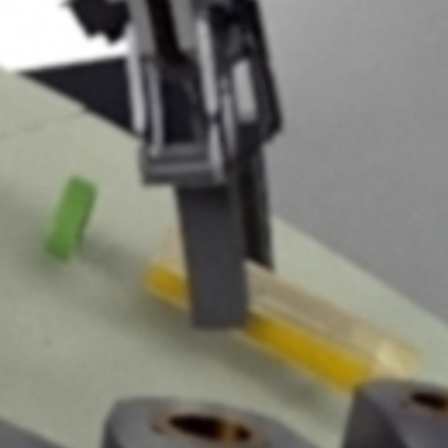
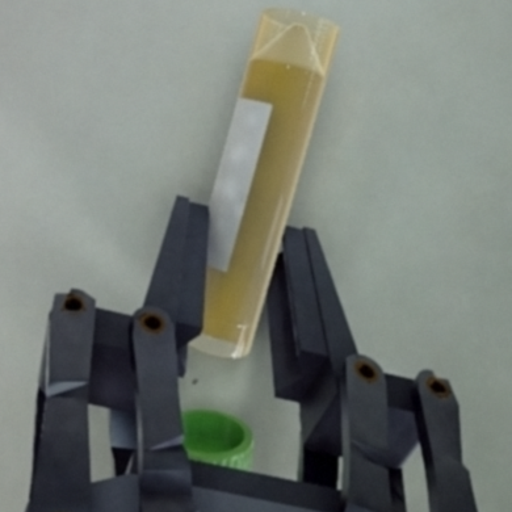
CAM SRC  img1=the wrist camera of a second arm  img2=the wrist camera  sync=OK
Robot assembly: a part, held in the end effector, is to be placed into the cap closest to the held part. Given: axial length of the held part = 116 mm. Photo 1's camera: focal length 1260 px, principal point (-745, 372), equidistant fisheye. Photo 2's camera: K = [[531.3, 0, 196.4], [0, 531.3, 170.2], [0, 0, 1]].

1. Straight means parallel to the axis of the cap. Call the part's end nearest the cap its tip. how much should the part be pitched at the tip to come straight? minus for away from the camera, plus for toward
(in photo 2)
+3°
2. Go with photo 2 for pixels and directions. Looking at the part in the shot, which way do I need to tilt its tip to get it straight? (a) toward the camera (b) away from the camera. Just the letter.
a
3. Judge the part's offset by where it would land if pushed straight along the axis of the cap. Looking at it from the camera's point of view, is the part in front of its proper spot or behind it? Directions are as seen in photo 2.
front
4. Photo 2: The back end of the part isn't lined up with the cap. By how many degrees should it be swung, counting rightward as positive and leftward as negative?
-11°
